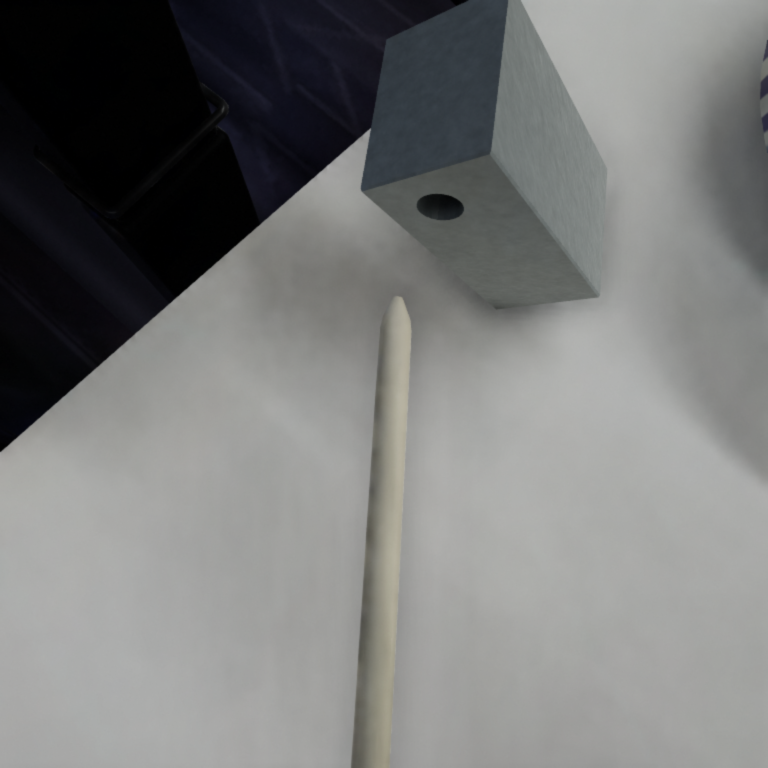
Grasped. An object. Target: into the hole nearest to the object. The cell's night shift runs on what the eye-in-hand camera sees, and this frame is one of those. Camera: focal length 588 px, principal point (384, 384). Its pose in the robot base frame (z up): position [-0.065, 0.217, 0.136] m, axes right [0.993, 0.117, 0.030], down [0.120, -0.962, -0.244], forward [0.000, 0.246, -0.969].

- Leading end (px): (397, 298)
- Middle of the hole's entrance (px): (440, 207)
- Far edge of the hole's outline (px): (437, 219)
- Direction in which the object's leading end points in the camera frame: [0.06, -0.97, 0.24]

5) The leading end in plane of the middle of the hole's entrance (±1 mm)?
No
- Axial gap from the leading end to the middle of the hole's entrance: 16 mm
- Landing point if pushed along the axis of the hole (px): (409, 216)

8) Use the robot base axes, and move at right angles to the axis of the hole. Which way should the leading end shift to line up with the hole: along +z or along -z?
+z

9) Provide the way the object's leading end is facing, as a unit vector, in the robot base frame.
[-0.06, 1.00, 0.01]

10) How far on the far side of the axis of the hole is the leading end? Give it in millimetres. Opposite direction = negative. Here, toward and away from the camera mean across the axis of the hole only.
5

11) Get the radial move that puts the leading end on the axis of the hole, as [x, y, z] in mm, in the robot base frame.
[5.2, -0.1, 4.6]

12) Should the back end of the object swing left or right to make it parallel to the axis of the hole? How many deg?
Left, 5 degrees

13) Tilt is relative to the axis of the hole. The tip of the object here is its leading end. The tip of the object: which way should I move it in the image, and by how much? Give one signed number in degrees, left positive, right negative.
-5°

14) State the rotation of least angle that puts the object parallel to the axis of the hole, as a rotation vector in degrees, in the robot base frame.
[0, 0, -5]

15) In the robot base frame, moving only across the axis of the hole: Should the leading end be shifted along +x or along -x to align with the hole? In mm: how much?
+x, 5 mm

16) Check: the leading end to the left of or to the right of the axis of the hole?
Left

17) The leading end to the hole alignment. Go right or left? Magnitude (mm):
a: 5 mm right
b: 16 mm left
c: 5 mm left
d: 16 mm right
a
